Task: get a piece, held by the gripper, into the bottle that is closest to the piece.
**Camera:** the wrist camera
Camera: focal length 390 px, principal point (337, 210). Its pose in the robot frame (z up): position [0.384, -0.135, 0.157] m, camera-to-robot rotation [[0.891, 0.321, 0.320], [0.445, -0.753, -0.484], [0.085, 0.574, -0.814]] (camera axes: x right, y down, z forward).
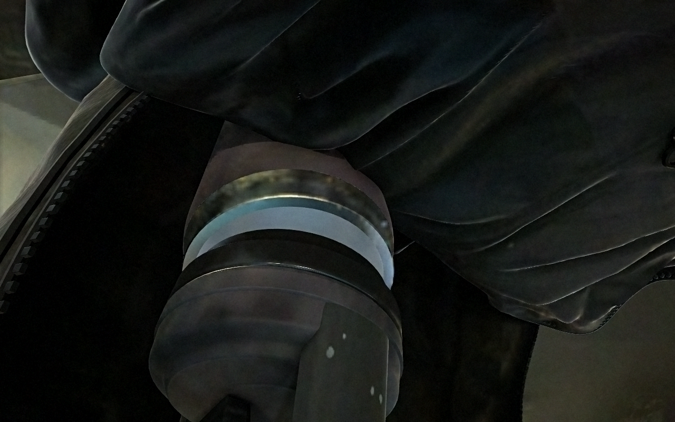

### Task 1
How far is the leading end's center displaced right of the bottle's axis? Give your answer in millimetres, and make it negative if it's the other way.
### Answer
0
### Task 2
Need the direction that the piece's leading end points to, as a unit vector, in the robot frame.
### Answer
[0.10, 0.15, -0.98]
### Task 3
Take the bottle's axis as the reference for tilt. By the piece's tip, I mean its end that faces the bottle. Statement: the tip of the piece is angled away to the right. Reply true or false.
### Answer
true
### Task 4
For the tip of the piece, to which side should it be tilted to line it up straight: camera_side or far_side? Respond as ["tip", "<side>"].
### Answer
["tip", "far_side"]
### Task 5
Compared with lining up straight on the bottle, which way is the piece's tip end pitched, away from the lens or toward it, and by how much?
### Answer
Toward the lens, 6°
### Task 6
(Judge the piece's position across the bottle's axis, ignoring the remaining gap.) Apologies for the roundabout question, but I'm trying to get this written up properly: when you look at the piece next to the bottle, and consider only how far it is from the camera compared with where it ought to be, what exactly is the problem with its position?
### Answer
It's too far from the camera
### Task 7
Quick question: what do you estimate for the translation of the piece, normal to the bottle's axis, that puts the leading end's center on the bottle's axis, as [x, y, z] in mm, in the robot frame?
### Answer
[-0.6, 0.6, 0.0]
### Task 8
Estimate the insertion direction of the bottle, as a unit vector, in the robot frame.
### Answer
[0.00, 0.00, -1.00]
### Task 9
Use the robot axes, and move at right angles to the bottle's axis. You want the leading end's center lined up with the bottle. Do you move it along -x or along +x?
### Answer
-x
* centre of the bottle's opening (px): (290, 283)
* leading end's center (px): (291, 299)
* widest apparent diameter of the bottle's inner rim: 191 px
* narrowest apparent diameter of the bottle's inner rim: 136 px
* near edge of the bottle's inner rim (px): (291, 205)
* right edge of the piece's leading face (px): (387, 309)
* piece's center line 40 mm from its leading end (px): (269, 415)
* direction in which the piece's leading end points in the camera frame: [0.07, -0.65, 0.76]
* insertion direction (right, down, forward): [-0.09, -0.57, 0.81]
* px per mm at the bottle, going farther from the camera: 1.9
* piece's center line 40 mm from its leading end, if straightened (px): (290, 409)
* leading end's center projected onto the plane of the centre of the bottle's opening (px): (291, 285)
